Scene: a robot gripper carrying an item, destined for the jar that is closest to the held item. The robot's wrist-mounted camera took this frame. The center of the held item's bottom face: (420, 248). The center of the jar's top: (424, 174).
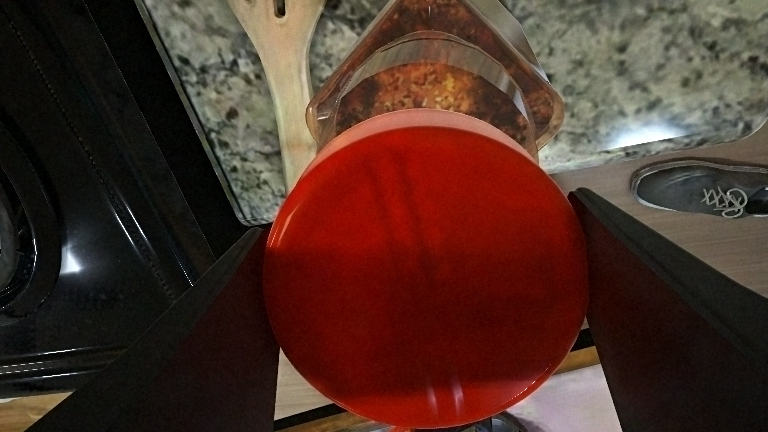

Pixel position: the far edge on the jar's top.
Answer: (412, 263)
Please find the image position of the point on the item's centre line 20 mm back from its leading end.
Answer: (424, 290)
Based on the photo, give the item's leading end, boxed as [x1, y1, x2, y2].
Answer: [284, 109, 560, 366]
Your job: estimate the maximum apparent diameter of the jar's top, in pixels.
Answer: 224 px
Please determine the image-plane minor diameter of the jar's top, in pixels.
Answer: 200 px
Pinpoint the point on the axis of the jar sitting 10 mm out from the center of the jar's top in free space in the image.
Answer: (421, 195)
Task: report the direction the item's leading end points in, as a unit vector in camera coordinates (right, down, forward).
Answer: [0.03, -0.30, 0.95]
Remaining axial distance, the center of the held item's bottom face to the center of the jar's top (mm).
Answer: 18.7 mm
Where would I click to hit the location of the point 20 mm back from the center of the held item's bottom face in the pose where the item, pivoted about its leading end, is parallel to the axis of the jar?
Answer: (412, 313)
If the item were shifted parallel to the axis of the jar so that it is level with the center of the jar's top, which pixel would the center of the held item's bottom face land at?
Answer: (426, 203)
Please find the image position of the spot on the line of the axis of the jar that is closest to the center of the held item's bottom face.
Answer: (418, 216)
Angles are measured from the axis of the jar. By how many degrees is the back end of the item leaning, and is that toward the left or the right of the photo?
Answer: 4°, toward the right.
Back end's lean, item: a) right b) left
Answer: a
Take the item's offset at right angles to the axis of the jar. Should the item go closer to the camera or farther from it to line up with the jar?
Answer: Closer
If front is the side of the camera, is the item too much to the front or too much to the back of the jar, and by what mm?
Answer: Too much to the back, 7.6 mm.
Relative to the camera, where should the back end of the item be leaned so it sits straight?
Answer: Away from the camera
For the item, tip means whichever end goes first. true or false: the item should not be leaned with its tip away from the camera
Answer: true
